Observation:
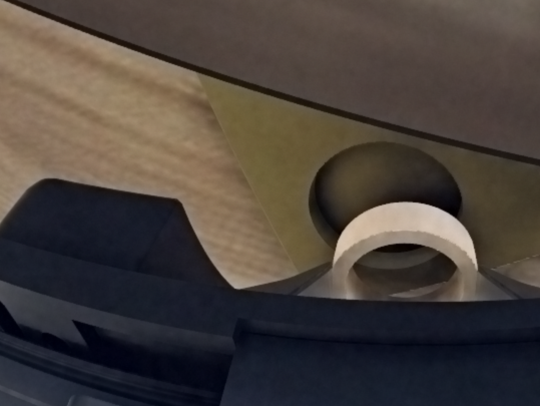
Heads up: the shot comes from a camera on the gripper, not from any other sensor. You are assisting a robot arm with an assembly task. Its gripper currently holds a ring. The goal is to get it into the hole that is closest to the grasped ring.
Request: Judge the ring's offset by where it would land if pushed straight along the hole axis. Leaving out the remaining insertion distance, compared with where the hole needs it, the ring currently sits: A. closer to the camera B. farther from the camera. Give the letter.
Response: B
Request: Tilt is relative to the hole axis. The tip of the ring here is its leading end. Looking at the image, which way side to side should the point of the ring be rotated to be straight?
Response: Right
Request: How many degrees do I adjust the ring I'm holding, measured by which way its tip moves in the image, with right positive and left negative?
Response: 3°
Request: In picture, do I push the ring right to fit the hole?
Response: No
